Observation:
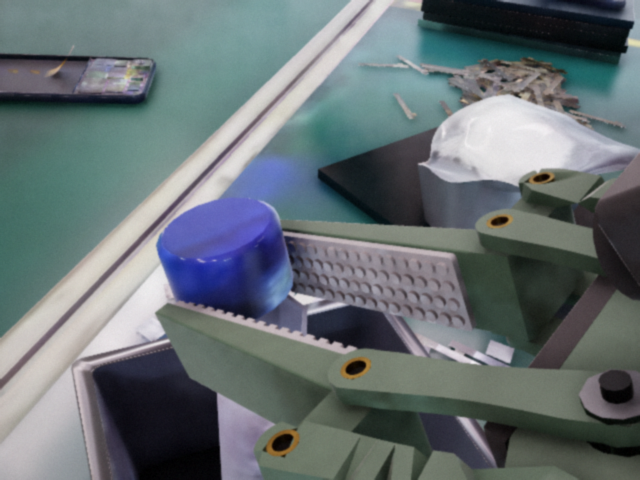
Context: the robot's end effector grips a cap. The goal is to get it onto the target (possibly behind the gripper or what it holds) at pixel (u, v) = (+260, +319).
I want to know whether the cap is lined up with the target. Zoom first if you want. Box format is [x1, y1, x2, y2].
[110, 140, 340, 370]
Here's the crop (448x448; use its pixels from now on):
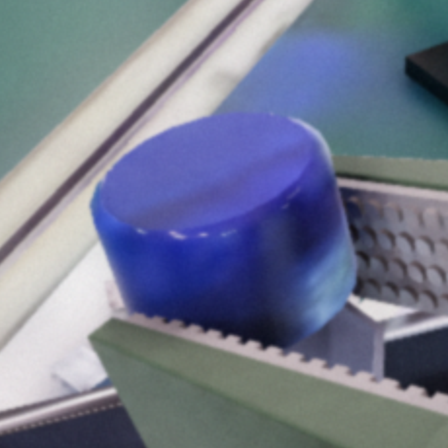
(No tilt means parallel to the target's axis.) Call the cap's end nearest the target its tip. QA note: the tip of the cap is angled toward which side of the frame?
Right
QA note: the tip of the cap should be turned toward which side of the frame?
Left
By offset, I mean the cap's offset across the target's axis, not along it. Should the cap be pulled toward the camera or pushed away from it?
pulled
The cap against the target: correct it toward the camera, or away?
toward the camera
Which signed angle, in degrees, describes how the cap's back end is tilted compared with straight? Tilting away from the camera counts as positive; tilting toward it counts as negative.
+5.5°
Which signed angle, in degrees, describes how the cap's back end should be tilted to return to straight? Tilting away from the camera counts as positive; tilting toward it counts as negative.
-5.5°
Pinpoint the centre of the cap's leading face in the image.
(244, 289)
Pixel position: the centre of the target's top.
(292, 349)
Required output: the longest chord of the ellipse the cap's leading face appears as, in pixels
231 px
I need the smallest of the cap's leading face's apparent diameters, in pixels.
129 px
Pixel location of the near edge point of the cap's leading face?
(240, 362)
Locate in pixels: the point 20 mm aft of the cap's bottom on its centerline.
(209, 177)
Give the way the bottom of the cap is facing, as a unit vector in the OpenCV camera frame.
[0.18, 0.83, 0.53]
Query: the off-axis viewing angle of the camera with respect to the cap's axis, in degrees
55.8 degrees
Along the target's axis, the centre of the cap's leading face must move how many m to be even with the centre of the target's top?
0.0041 m
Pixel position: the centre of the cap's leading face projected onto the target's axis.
(292, 328)
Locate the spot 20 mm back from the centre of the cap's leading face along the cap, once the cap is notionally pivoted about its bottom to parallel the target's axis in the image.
(241, 181)
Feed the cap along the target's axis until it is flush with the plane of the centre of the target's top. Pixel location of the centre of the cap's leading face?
(244, 310)
